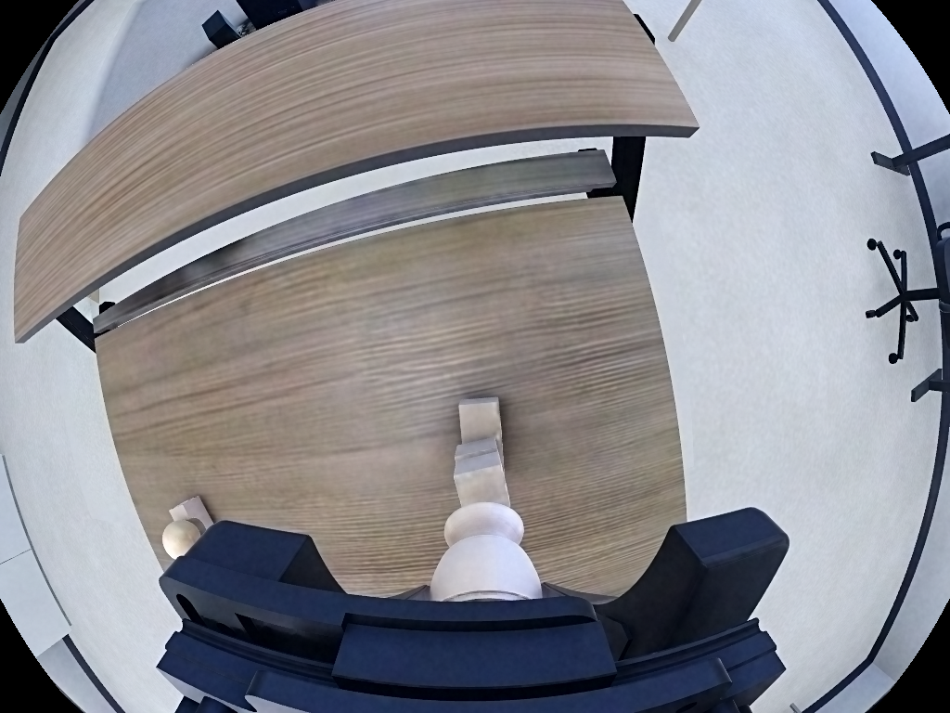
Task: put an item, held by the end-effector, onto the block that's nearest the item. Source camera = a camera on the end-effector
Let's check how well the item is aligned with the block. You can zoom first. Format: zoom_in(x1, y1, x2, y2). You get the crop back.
zoom_in(400, 410, 640, 650)
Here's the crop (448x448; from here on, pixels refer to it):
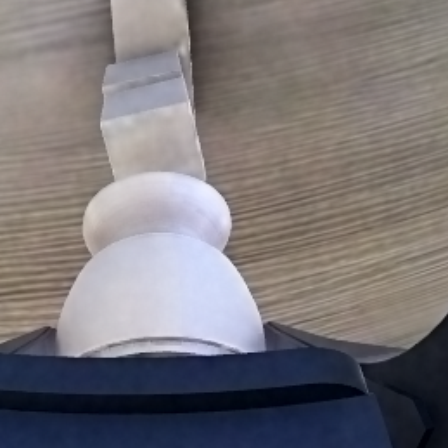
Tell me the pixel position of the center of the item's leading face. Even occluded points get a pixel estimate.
[157, 225]
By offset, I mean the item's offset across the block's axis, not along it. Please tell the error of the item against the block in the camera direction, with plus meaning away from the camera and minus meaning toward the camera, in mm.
+7 mm
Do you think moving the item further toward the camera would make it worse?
No
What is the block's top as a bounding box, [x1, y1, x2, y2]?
[97, 101, 208, 203]
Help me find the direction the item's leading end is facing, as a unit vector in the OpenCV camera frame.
[0.00, -0.29, 0.96]
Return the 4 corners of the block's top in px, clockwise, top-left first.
[97, 122], [187, 101], [208, 183], [121, 203]
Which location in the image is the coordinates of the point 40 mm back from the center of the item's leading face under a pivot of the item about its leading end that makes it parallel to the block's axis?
[161, 307]
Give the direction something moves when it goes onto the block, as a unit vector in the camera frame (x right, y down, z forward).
[0.00, -0.03, 1.00]
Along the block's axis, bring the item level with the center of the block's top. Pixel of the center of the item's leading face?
[154, 175]
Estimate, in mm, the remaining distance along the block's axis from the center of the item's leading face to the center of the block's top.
34 mm
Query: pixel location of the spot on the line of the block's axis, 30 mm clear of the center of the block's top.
[156, 195]
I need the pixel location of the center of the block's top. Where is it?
[153, 154]
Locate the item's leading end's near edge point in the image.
[153, 169]
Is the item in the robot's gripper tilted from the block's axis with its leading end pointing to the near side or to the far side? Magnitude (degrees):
near side, 15 degrees
